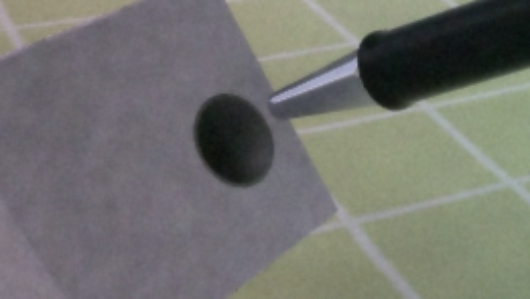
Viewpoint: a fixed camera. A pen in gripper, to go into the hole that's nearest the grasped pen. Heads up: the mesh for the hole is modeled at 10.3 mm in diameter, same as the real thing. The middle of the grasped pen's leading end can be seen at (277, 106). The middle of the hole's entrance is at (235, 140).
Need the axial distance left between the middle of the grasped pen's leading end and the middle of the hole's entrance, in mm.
11.6 mm

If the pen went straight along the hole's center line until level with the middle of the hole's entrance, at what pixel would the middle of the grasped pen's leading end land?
(202, 131)

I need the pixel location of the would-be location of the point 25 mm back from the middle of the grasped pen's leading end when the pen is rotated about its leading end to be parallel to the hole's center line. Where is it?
(457, 47)

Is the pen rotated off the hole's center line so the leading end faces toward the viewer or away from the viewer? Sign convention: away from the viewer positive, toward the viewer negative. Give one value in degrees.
-1

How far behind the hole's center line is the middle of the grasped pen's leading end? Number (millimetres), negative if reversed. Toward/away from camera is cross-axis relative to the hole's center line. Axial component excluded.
-4.0

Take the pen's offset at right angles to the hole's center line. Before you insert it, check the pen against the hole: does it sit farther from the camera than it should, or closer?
Closer
